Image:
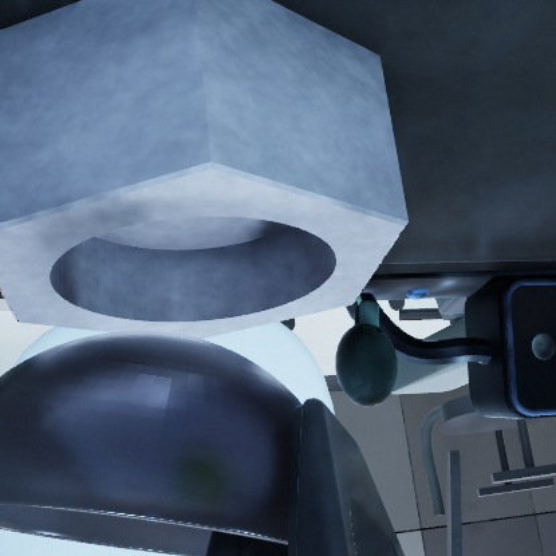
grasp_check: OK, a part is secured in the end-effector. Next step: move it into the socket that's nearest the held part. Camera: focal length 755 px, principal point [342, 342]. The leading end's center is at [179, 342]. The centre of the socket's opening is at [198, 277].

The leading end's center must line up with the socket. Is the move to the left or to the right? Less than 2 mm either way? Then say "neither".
right
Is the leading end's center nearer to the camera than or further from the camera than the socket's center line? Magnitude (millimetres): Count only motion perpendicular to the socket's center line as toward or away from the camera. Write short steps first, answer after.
Leading end at [179, 342], socket at [198, 277]
Gap along the axis ≈ 18.9 mm
Pushed straight in, it lands at [169, 217]
Its miss has a component of 61.1 px nearer to the camera
Scale that way ≈ 2.57 px/mm
Offset = 61.1 / 2.57 = 23.8 mm
Answer: 23.8 mm nearer
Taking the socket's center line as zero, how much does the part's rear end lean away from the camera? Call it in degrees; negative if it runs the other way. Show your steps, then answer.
If it were straight, the part would be seen about 73° from end-on
It's seen about 72° from end-on
Its rear end leans 73 - 72 = 1° nearer to the camera, so its leading end points further from the camera
Answer: -1
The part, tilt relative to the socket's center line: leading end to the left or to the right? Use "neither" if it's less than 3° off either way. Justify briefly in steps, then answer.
Leading end at [179, 342]
20 mm back along its center line: [150, 488]
If it were straight, that would be at [191, 489]
The difference has a component of 39.9 px to the left
At about 7.98 px/mm, that's 39.9 / 7.98 = 5.0 mm
Its rear end leans asin(5.0 / 20) = 14° that way, so its leading end points to the right
Answer: right
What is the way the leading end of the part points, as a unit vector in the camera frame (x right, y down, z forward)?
[0.11, -0.93, 0.35]
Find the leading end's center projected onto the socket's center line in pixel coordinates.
[207, 382]
